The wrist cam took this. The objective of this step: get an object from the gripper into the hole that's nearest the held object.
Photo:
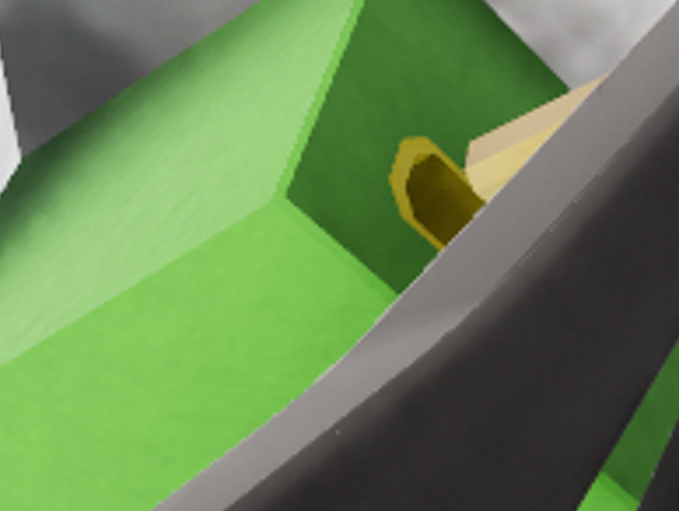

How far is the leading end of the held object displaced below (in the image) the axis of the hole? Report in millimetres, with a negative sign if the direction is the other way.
0
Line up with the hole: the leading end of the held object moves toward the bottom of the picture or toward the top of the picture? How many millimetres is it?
0 mm
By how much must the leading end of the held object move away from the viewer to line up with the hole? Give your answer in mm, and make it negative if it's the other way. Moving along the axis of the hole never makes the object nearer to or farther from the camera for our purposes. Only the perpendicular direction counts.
0
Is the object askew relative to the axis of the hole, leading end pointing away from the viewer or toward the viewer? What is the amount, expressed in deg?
5 degrees away
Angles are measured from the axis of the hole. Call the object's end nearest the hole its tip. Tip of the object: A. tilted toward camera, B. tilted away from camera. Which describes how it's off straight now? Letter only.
B
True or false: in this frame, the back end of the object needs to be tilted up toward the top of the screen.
True
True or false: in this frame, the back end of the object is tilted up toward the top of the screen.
False
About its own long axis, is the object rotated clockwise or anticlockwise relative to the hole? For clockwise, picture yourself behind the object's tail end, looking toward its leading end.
anticlockwise
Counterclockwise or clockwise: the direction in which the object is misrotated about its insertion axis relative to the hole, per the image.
counterclockwise
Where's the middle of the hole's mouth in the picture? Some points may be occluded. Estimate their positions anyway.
(476, 233)
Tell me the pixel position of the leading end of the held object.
(522, 199)
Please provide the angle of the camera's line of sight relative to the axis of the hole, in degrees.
59
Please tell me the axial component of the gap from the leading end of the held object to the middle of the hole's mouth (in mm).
4
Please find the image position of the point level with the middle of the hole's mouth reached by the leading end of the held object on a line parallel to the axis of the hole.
(476, 225)
